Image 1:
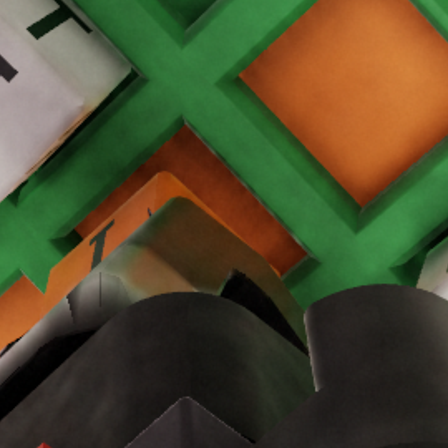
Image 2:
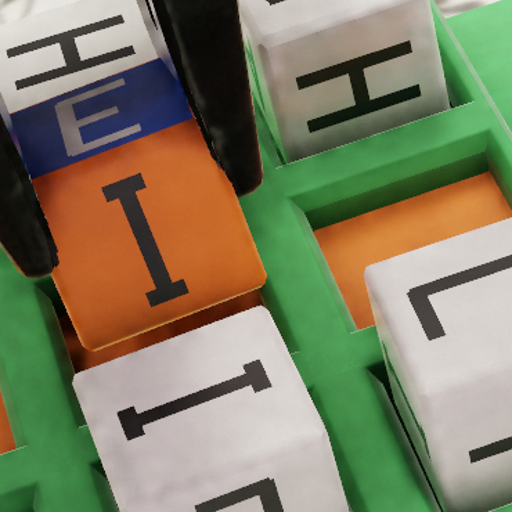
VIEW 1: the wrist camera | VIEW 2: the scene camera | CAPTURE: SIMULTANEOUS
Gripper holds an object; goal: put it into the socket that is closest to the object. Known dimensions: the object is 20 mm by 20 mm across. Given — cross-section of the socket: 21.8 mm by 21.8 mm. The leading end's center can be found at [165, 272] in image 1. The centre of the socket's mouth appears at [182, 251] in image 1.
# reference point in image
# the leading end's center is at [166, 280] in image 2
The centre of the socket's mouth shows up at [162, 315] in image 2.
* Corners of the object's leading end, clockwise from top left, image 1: [45, 271], [164, 163], [285, 274], [166, 374]
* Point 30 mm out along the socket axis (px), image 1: [110, 348]
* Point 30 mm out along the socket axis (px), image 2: [88, 96]
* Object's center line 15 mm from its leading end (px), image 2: [115, 158]
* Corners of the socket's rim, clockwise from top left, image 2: [35, 283], [238, 214], [296, 349], [79, 424]
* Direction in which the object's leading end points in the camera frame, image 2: [0.28, 0.80, 0.53]
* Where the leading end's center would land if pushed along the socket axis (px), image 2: [175, 309]
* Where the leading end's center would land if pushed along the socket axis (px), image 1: [174, 260]

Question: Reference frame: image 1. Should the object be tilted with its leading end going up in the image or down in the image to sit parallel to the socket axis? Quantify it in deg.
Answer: 8° down

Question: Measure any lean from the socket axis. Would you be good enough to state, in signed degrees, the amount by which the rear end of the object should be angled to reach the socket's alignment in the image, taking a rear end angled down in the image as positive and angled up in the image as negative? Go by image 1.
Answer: -8°

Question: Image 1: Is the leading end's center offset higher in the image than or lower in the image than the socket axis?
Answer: Lower

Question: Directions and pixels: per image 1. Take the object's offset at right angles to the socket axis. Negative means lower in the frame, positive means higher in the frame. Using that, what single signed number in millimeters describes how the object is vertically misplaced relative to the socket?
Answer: -1 mm

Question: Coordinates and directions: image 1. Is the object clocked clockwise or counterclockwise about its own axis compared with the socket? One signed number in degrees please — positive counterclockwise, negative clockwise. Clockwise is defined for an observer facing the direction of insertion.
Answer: -1

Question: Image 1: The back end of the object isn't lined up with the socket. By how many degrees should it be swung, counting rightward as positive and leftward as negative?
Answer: -12°

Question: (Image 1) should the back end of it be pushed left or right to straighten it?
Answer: left
